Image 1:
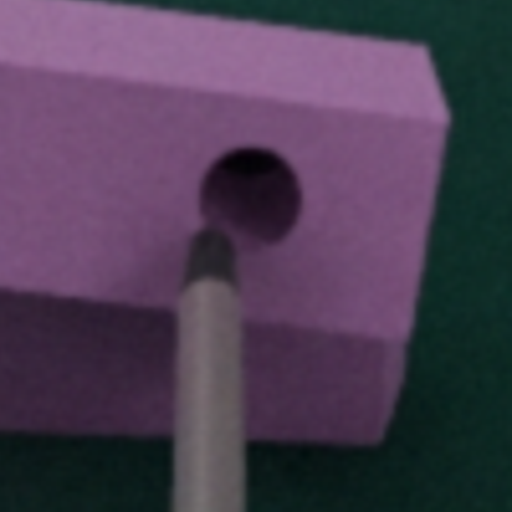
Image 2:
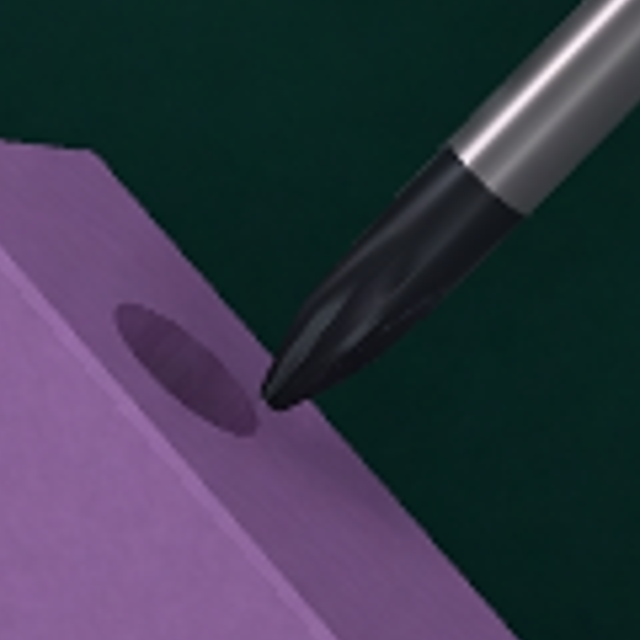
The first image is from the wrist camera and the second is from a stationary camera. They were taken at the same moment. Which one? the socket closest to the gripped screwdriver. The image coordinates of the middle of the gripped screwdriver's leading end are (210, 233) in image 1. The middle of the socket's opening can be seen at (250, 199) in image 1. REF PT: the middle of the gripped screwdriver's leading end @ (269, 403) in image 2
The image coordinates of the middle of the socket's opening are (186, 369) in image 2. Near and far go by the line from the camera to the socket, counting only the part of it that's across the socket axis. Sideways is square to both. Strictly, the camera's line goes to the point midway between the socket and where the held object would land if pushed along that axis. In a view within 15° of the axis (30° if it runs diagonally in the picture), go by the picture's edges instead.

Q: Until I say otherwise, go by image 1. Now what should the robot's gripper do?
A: Swing the gripped screwdriver's rear end 7.4 degrees towards the camera, pivoting on its leading end. Move the gripped screwdriver 3 mm right and 2 mm towards the camera. Then slide it straight in.
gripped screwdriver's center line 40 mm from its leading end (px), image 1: (203, 470)
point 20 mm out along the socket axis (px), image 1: (252, 271)
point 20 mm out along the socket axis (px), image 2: (483, 42)
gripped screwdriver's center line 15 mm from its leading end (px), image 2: (506, 162)
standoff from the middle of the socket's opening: 1 mm
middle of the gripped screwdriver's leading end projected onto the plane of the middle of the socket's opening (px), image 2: (257, 416)
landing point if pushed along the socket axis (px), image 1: (210, 230)

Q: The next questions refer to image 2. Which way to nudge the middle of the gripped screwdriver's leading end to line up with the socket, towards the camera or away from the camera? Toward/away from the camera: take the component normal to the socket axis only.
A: towards

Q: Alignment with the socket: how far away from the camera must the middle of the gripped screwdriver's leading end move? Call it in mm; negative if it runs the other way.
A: -2
